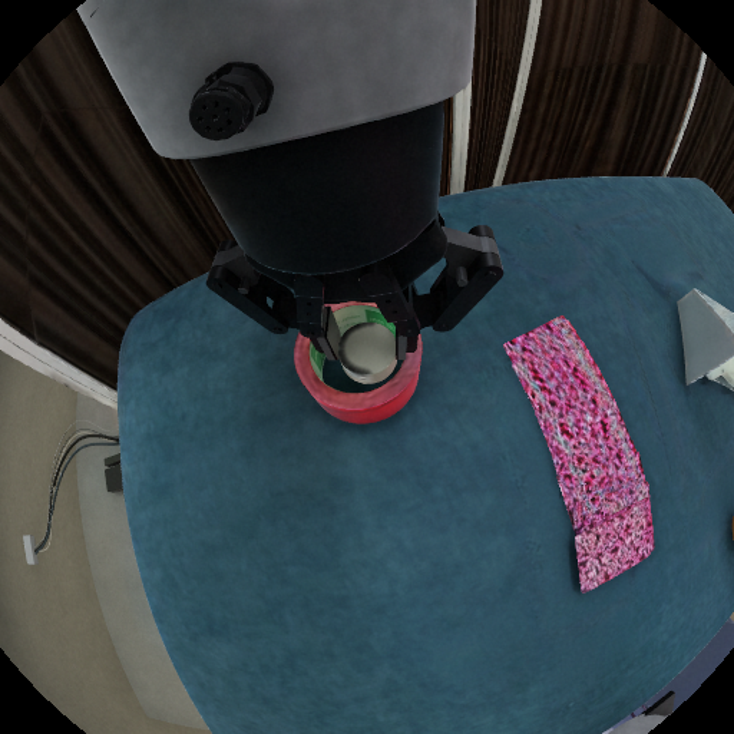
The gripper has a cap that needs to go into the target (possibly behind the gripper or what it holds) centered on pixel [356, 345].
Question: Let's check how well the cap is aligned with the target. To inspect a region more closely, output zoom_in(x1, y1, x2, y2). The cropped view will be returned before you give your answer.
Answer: zoom_in(270, 250, 470, 450)
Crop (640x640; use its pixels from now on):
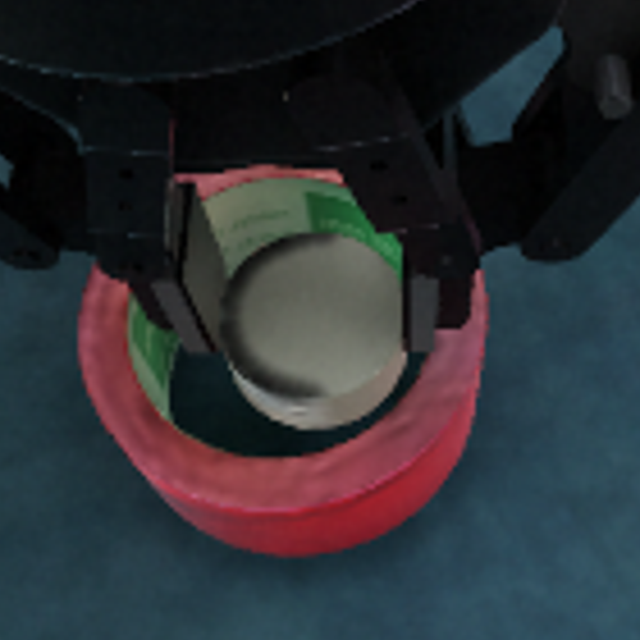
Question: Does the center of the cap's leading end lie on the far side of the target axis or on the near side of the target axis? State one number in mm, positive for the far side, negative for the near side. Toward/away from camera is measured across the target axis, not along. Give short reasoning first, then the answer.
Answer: Leading end at (318, 347), target at (277, 307)
Gap along the axis ≈ 4.9 mm
Pushed straight in, it lands at (320, 355)
Its miss has a component of 56.9 px to the near side
Scale that way ≈ 3.82 px/mm
Offset = 56.9 / 3.82 = 14.9 mm
Answer: -14.9
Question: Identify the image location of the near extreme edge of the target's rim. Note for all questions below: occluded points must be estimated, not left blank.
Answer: (313, 454)
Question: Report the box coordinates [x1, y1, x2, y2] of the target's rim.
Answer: [124, 176, 436, 457]
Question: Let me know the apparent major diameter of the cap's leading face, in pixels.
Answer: 177 px
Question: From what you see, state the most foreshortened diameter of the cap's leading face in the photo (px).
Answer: 159 px
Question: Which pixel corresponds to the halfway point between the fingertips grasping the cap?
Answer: (310, 301)
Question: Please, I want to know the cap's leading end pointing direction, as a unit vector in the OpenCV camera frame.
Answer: [0.10, 0.40, 0.91]
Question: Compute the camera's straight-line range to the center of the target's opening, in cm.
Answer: 24.3 cm
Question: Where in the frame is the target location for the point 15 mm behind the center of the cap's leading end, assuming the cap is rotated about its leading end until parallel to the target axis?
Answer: (312, 318)
